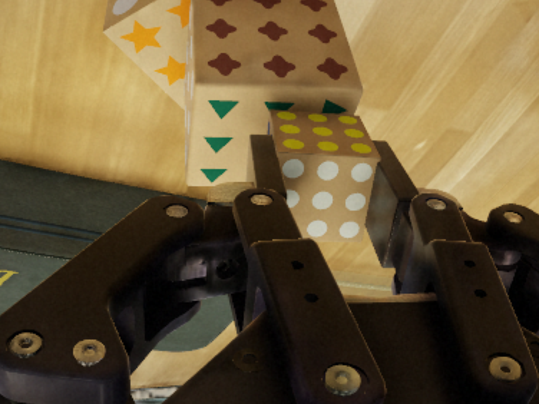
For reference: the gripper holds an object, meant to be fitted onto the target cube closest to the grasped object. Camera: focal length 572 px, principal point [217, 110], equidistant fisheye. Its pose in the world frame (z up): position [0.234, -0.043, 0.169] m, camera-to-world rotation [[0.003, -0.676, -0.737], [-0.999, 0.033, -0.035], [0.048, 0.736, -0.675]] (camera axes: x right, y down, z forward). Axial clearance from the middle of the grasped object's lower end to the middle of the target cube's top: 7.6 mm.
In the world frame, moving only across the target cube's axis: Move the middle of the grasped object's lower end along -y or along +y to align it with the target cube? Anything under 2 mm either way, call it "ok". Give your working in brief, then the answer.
Move right ≈ -12.6 mm, along [0.20, -0.98, 0.00]
Move farther from the camera ≈ 1.5 mm, along [-0.98, -0.20, 0.00]
y: -12.6 × -0.98 + 1.5 × -0.2 = 12.0 mm
=> +y
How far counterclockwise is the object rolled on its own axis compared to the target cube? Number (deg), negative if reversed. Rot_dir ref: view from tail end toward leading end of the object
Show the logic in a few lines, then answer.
Across its leading end, its midline runs from [264, 150] to [351, 155]
Matched to the target cube, that would run from [264, 149] to [351, 156]
So it's rolled about 1° counterclockwise
=> 1
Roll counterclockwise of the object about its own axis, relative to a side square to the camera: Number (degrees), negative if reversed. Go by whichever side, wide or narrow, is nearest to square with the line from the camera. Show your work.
Across its leading end, its midline runs from [264, 150] to [351, 155]
Square to the camera, that would run from [265, 165] to [351, 140]
So it's rolled about 22° clockwise
=> -22
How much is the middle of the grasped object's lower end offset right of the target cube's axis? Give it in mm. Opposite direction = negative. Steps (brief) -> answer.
Leading end at [308, 152], target cube at [269, 143]
Gap along the axis ≈ 7.6 mm
Pushed straight on, it lands at [305, 135]
Its miss has a component of 37.3 px right
Scale that way ≈ 2.96 px/mm
Offset = 37.3 / 2.96 = 12.6 mm
=> 12.6
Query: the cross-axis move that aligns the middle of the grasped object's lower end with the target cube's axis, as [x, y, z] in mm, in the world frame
[-4.0, 12.1, 0.0]
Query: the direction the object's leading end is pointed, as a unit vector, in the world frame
[-0.41, -0.05, -0.91]
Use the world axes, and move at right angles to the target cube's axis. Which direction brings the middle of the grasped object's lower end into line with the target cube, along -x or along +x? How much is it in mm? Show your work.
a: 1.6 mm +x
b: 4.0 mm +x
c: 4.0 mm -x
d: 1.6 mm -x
Move right ≈ -12.6 mm, along [0.20, -0.98, 0.00]
Move farther from the camera ≈ 1.5 mm, along [-0.98, -0.20, 0.00]
x: -12.6 × 0.2 + 1.5 × -0.98 = -4.0 mm
=> c
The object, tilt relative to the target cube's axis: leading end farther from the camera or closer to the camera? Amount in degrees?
Farther, 24 deg
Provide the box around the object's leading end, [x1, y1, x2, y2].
[259, 108, 359, 193]
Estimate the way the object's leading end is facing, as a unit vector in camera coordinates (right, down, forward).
[0.01, -0.39, 0.92]
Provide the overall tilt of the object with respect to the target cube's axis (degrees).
24 deg
